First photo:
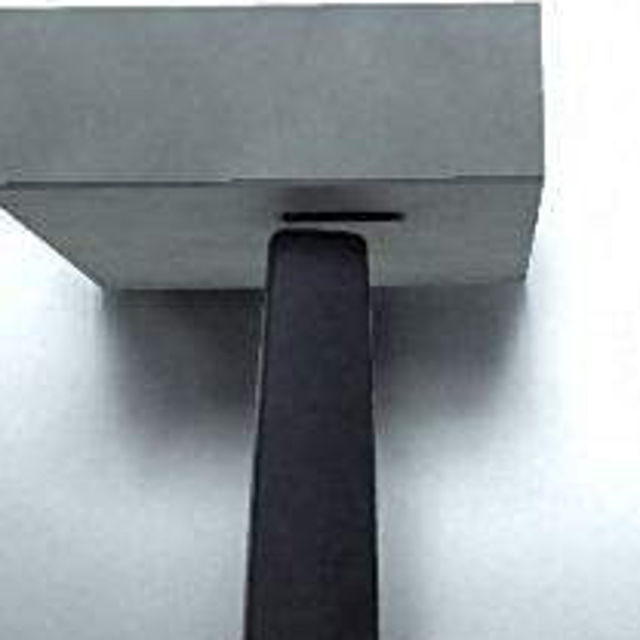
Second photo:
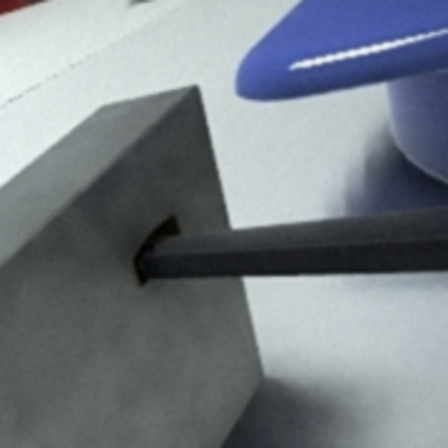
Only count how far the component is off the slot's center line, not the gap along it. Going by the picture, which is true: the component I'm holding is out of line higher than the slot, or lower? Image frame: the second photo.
lower

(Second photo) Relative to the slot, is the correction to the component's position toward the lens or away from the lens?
Away from the lens

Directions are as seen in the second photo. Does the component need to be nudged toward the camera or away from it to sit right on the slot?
Away from it

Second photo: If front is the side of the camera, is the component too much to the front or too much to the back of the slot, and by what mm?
Too much to the front, 2.0 mm.

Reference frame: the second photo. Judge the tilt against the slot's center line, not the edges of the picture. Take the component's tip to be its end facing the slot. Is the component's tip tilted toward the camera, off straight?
No.

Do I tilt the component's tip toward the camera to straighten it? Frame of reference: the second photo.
Yes.

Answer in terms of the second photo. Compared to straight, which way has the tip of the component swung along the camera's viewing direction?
Away from the camera

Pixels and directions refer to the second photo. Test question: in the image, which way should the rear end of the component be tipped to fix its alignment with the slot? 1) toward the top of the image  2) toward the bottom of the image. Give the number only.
2

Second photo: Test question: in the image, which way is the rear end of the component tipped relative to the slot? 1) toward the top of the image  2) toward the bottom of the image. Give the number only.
1

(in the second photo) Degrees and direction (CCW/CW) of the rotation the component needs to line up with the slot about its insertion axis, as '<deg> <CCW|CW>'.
16 CCW

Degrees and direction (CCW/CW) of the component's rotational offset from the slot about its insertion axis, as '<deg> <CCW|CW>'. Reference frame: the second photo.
16 CW
